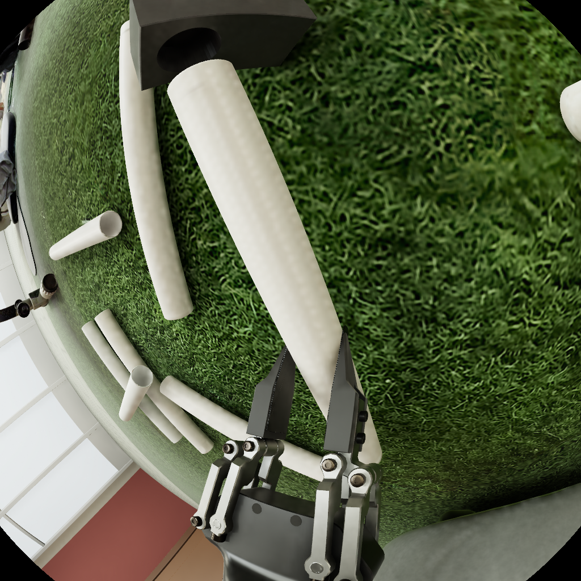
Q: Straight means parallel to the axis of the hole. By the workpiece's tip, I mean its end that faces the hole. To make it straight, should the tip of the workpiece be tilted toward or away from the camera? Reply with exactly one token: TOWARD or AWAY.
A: AWAY
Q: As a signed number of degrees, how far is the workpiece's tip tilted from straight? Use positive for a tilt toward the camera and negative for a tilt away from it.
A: +8°
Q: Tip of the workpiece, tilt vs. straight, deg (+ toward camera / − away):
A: 8°
